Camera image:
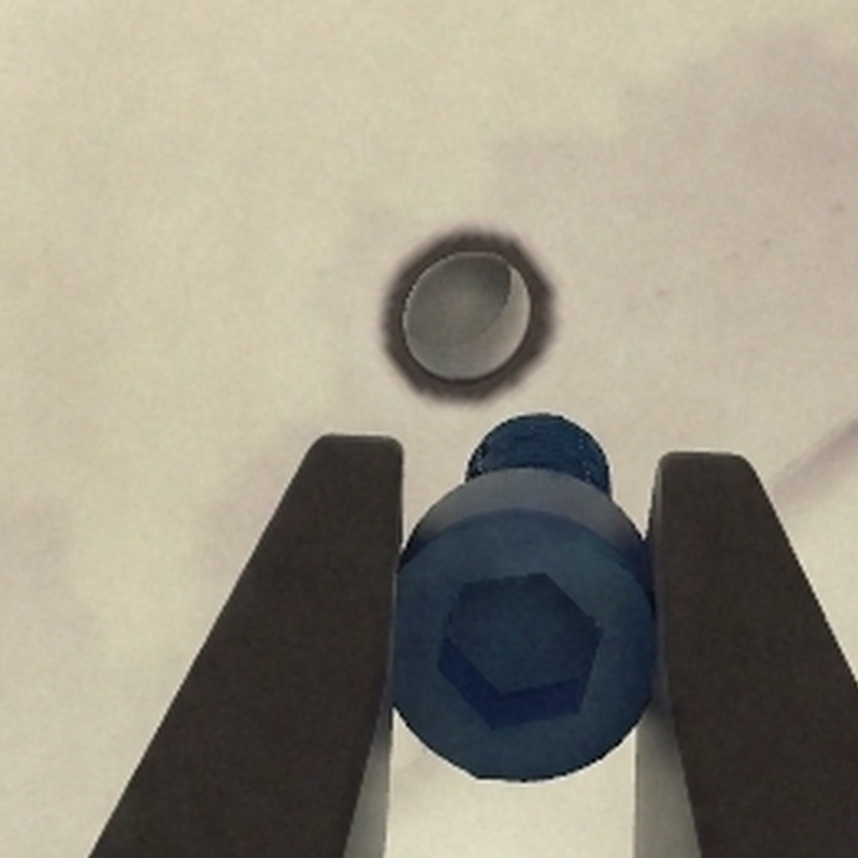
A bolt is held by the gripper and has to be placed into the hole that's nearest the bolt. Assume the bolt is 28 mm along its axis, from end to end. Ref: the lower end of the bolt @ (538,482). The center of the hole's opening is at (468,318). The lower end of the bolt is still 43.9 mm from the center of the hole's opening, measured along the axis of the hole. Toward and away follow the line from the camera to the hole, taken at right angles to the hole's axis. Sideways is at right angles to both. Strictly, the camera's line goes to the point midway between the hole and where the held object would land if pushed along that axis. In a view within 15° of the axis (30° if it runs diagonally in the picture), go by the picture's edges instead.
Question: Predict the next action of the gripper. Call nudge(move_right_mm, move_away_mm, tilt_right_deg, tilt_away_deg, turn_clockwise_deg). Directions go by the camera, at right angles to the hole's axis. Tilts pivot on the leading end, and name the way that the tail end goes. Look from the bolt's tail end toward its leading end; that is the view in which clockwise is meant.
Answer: nudge(1.1, 2.6, 8, 7, 0)
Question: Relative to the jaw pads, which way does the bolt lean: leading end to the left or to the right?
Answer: right
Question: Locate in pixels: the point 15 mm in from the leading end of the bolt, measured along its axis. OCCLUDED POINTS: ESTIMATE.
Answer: (530,562)
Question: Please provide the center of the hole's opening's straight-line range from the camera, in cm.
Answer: 18.7 cm
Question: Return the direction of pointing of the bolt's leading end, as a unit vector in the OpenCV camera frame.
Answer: [0.08, -0.24, 0.97]
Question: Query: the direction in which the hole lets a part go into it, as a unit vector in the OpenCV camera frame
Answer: [-0.11, -0.28, 0.95]
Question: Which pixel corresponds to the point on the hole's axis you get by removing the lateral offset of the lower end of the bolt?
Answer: (578,511)
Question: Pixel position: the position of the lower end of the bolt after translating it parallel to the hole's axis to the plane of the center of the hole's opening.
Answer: (437,295)
